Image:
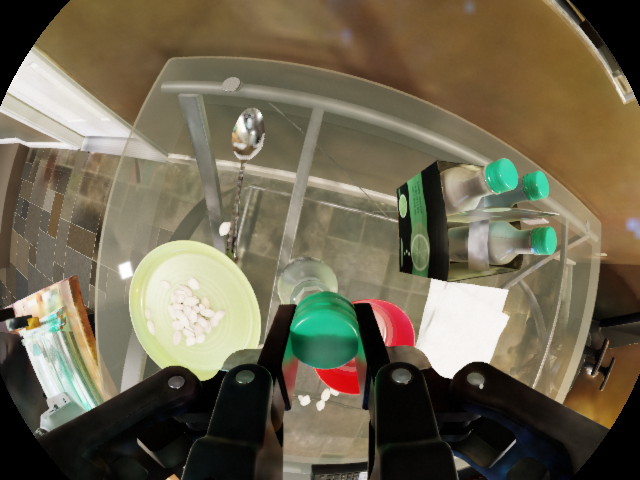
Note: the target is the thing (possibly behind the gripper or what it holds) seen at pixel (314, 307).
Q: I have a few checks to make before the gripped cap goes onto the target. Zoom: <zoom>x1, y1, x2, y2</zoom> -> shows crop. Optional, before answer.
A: <zoom>260, 240, 400, 380</zoom>
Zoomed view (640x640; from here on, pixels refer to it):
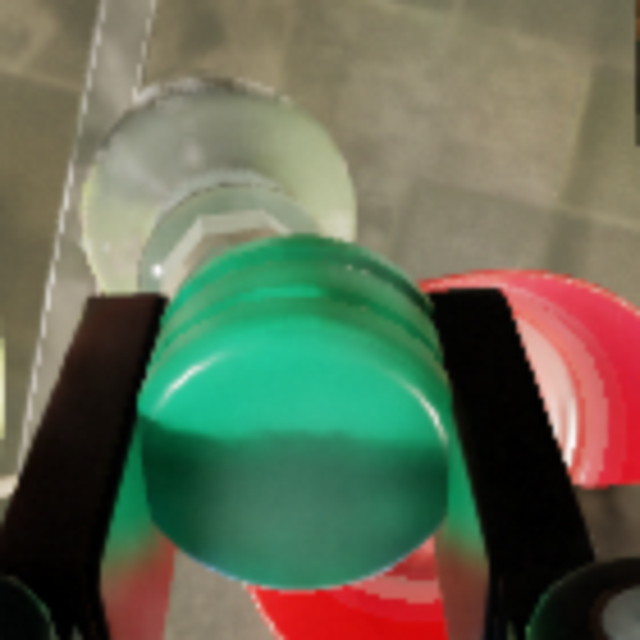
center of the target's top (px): (247, 310)
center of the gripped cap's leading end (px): (301, 365)
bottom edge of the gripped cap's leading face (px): (301, 483)
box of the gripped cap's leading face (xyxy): [154, 231, 447, 483]
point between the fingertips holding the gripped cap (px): (300, 380)
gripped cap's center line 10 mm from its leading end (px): (298, 427)
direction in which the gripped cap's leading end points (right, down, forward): [0.04, -0.18, 0.98]
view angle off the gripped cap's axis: 30°
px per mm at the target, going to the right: 8.6

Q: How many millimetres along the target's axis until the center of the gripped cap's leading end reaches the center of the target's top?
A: Hard to tell when looking along the axis: roughly 21 to 35 mm. A side view would settle it.
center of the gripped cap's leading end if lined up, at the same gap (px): (275, 399)

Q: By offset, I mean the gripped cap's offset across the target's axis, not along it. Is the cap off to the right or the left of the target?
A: It's off to the right.

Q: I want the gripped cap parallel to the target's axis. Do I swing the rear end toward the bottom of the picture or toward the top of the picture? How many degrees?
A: up, 13°

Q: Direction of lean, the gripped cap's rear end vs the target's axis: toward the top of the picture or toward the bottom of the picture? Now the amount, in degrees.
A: down, 13°

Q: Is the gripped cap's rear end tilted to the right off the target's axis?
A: no

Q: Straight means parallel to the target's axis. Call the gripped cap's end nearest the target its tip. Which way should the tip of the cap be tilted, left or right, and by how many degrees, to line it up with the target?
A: Left, 8 degrees

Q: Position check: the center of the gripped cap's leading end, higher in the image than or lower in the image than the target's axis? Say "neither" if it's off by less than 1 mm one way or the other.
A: higher

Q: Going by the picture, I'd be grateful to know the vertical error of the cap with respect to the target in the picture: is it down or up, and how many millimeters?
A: Up, 3.1 mm
